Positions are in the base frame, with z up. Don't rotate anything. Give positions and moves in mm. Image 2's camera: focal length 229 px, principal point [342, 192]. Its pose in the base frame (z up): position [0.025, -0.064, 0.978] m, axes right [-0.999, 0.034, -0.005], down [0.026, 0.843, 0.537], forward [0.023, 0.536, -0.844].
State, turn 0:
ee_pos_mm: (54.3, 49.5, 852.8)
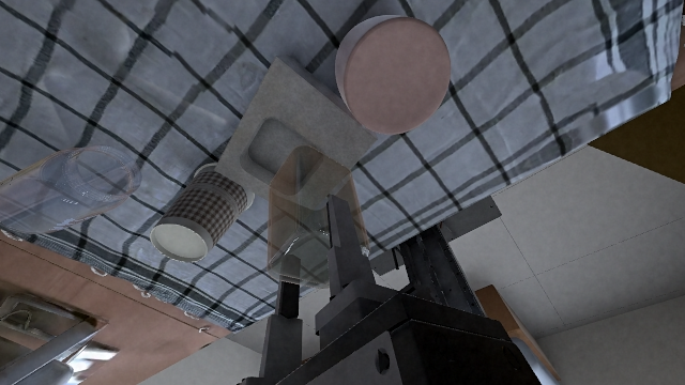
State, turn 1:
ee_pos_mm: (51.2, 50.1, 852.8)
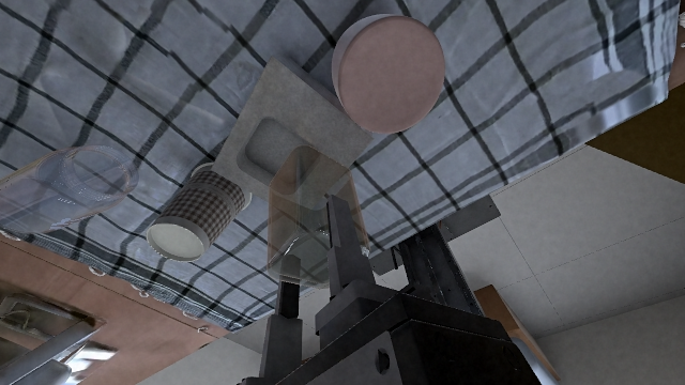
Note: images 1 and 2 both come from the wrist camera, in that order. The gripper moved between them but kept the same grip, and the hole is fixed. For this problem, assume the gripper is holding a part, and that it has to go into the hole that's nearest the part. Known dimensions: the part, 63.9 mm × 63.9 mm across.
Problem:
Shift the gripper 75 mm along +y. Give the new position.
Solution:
(51.2, 125.1, 852.8)
